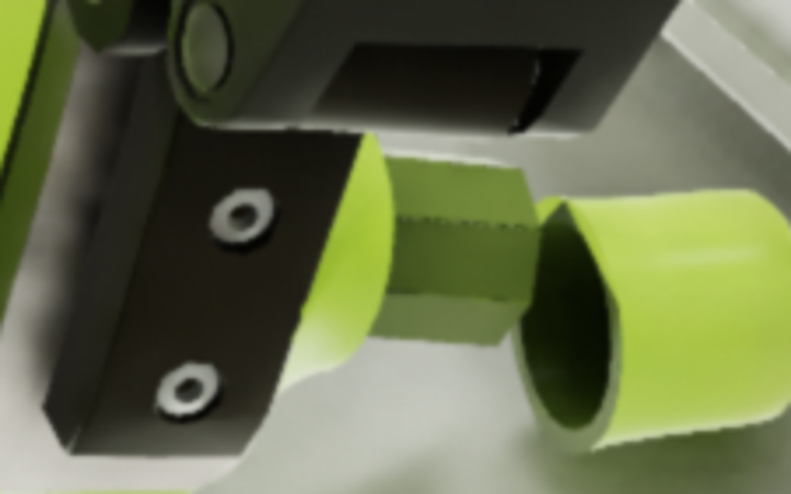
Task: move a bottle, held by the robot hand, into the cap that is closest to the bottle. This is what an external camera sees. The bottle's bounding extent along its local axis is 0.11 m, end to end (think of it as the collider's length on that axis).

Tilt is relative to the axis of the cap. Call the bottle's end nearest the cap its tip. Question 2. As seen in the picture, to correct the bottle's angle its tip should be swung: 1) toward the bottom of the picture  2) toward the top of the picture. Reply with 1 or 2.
2
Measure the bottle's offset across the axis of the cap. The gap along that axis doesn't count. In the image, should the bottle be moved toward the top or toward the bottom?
Bottom
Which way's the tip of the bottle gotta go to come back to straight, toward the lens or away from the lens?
Toward
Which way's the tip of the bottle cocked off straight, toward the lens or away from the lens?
Away
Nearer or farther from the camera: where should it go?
nearer
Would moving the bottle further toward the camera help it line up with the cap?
Yes
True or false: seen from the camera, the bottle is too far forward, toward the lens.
False
